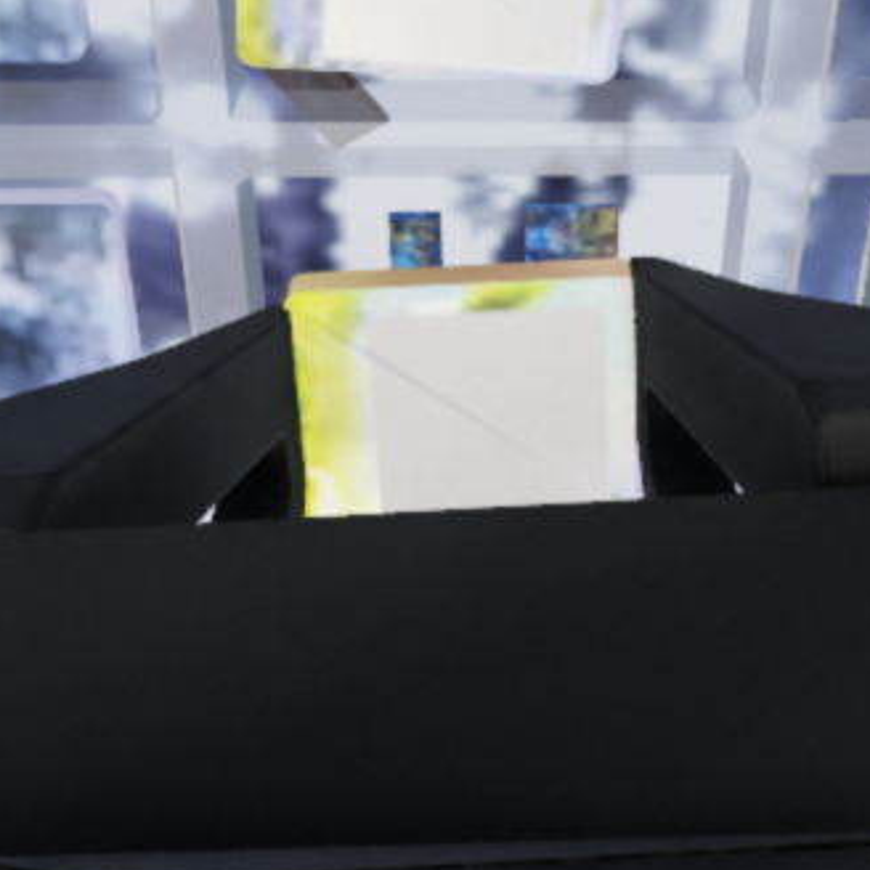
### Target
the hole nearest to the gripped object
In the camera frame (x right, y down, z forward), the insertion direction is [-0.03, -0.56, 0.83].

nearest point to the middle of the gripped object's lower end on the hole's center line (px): (494, 356)
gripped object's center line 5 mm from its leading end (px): (468, 414)

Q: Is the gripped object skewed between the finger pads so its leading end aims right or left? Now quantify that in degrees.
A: 0°
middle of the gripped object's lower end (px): (468, 386)

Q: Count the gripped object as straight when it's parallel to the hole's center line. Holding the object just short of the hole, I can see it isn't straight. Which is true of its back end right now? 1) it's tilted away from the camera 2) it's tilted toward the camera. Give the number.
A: 2

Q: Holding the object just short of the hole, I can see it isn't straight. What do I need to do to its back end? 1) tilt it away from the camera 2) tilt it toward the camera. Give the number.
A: 1
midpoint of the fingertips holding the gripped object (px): (466, 345)
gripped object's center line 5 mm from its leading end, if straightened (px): (468, 426)
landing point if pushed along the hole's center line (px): (467, 353)

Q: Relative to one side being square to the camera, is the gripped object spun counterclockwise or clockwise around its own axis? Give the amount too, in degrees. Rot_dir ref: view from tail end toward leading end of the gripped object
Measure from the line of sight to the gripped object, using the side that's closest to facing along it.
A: 3° counterclockwise
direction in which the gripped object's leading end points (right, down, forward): [-0.03, -0.32, 0.95]

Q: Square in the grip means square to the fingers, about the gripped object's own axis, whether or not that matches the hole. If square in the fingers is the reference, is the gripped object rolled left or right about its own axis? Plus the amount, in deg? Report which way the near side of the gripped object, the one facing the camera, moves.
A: 0°
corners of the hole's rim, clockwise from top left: (234, 176), (752, 173), (719, 451), (262, 456)

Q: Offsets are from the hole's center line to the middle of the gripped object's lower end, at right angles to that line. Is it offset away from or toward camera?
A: Away

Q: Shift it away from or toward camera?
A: Toward
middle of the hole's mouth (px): (493, 323)
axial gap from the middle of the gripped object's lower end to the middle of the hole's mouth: 4.3 mm

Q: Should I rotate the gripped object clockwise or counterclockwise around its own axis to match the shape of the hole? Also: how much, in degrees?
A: 3° clockwise

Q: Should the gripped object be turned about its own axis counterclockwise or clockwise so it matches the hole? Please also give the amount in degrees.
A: 3° clockwise
